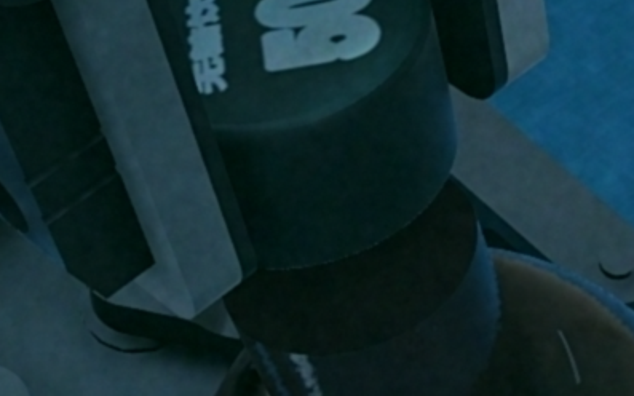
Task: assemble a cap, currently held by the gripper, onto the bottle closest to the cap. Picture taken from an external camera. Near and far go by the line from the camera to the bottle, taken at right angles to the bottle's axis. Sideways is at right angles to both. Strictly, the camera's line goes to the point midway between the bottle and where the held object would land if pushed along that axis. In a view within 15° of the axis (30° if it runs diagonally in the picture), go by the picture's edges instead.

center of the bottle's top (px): (348, 253)
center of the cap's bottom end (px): (302, 154)
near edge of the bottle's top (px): (386, 342)
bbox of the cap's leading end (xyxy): [147, 49, 458, 270]
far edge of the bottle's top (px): (314, 171)
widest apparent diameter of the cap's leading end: 316 px
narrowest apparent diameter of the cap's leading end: 212 px
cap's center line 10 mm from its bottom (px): (277, 71)
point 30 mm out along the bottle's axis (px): (243, 1)
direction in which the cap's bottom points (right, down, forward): [0.08, 0.64, 0.77]
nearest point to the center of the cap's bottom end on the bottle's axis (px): (321, 189)
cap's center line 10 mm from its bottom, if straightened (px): (268, 72)
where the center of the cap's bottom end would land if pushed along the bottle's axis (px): (329, 218)
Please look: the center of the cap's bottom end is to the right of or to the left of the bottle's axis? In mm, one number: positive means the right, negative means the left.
-0.4
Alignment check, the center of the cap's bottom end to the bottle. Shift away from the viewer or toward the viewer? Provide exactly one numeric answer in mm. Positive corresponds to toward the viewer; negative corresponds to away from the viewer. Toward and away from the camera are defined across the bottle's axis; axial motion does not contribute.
5.2
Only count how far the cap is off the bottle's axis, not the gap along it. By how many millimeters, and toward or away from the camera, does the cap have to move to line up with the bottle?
5.2 mm toward the camera.
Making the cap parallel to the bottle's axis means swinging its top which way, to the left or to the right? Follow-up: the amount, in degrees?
left, 5°
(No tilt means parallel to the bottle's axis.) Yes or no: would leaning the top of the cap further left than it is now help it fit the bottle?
yes
